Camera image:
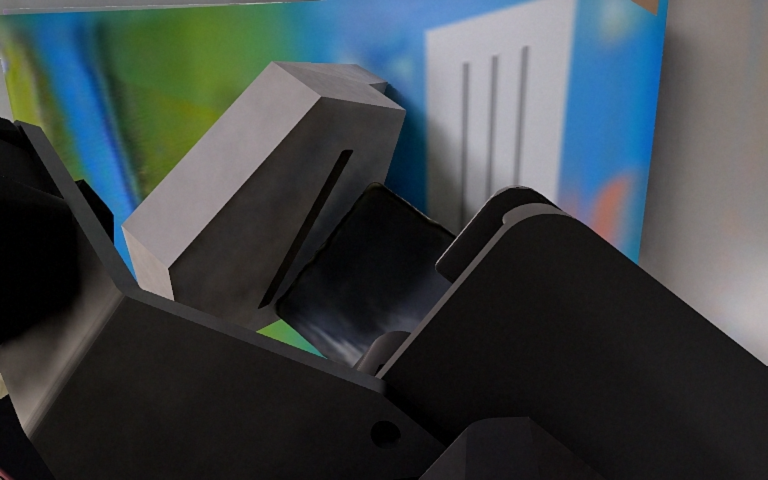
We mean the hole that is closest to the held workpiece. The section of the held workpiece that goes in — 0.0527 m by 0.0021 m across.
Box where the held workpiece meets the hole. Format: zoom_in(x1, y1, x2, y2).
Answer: zoom_in(160, 30, 500, 370)
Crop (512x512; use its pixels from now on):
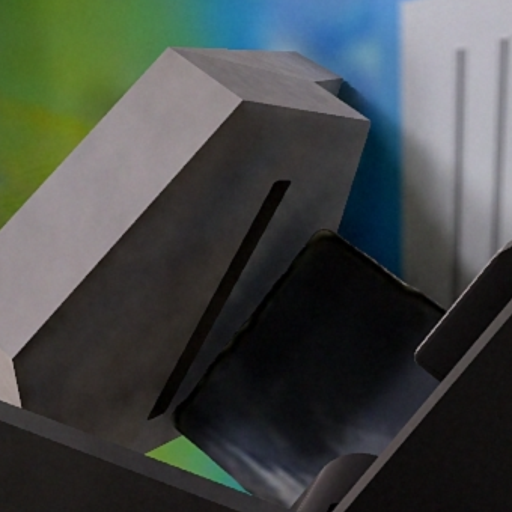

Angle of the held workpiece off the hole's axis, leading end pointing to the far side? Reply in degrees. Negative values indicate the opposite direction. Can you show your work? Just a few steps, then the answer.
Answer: If it were straight, the held workpiece would be seen about 70° from end-on
It's seen about 91° from end-on
Its rear end leans 91 - 70 = 21° to the far side, so its leading end points to the near side
So: -21

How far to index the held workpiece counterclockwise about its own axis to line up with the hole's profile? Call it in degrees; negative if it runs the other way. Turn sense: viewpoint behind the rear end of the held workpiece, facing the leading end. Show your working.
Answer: Across its leading end, its midline runs from (166, 419) to (315, 223)
Matched to the hole, that would run from (172, 410) to (312, 228)
So it's rolled about 9° clockwise
So: 9

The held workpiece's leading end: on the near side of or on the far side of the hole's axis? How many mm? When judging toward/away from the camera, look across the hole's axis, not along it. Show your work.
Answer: Leading end at (238, 325), hole at (214, 307)
Gap along the axis ≈ 4.4 mm
Pushed straight in, it lands at (221, 311)
Its miss has a component of 7.8 px to the far side
Scale that way ≈ 1.92 px/mm
Offset = 7.8 / 1.92 = 4.1 mm
So: Far side, 4.1 mm
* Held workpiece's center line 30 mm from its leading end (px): (359, 414)
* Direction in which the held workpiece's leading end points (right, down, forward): [-0.79, -0.60, -0.12]
